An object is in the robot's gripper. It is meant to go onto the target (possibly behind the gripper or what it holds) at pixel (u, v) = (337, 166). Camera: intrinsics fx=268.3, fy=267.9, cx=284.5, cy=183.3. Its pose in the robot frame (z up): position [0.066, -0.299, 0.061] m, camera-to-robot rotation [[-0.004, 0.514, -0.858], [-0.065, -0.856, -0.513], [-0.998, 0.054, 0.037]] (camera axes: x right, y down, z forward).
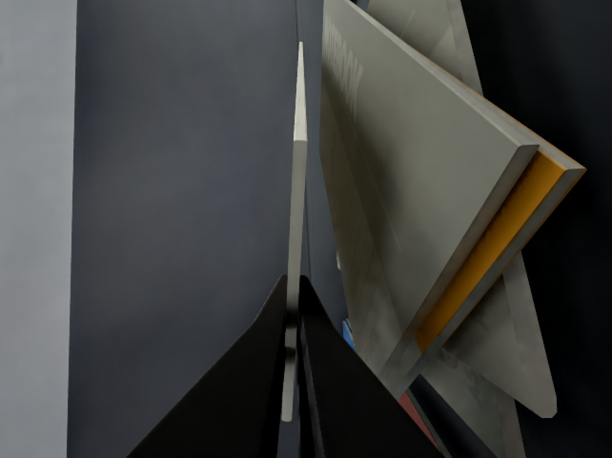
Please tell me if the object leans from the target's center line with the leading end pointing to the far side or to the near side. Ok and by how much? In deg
0°
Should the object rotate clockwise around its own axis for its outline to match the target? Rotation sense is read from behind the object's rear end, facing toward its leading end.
Yes
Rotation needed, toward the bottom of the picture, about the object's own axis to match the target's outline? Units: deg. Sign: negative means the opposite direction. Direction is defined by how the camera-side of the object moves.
9
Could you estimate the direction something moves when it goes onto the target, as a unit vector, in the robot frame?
[0.00, 0.00, -1.00]
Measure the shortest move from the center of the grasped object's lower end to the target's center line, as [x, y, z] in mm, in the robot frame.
[4.6, 9.8, 0.0]
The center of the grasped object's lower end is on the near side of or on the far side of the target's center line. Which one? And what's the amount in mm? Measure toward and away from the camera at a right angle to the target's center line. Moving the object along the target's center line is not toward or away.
Unclear from this view: probably between 4.0 mm to the near side and 11.0 mm to the far side. I'd look again from closer, or from another side.
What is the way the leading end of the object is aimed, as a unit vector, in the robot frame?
[0.05, -0.07, -1.00]
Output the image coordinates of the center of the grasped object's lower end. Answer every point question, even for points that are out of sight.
(298, 179)
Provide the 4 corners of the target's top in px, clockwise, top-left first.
(321, 21), (448, 252), (363, 401), (318, 152)
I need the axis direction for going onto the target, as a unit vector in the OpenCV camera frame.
[1.00, -0.05, -0.04]
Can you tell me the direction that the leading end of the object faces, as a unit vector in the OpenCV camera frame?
[1.00, 0.03, -0.04]
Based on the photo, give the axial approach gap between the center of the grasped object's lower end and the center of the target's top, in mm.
23.3
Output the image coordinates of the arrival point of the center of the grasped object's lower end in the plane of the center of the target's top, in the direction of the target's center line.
(335, 177)
